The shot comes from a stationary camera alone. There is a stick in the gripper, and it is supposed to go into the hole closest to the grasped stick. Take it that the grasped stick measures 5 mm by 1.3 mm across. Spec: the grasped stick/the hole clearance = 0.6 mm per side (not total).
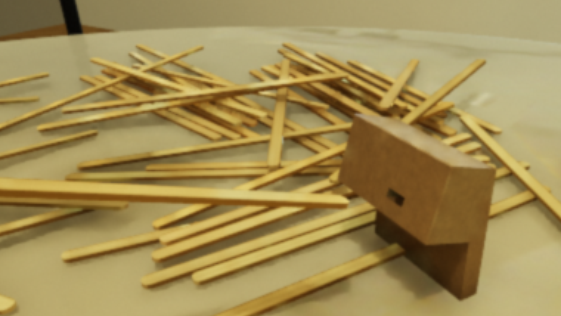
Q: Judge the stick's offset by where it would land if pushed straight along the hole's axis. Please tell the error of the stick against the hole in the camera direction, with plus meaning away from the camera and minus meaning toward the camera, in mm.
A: -2 mm
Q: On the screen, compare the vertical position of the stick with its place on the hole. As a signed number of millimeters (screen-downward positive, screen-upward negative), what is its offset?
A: +1 mm
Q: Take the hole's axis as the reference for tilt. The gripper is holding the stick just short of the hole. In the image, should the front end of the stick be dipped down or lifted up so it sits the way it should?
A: up
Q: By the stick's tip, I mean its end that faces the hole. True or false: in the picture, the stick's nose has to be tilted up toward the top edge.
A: True
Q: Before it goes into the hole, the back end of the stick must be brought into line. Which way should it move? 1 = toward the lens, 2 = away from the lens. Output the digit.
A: 1
